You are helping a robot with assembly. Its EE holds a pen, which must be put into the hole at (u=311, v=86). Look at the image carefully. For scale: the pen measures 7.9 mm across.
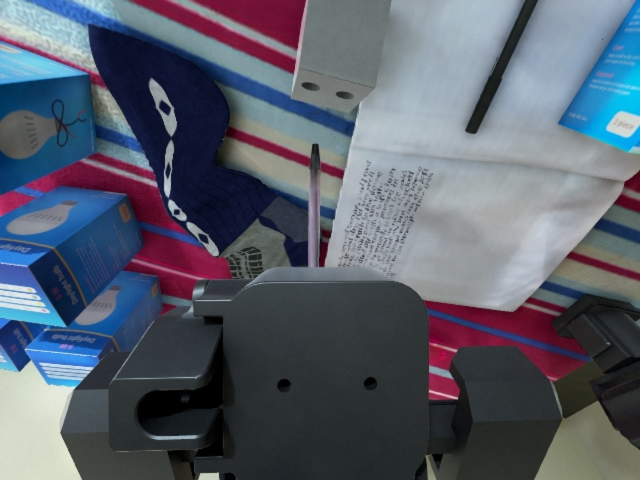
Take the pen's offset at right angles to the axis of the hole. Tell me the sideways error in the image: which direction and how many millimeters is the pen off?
Right, 7.8 mm
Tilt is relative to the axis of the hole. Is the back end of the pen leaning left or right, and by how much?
Right, 9°
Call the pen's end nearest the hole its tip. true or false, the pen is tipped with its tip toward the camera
true
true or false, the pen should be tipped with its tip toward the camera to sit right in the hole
false
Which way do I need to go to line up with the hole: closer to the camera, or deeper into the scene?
Closer to the camera.
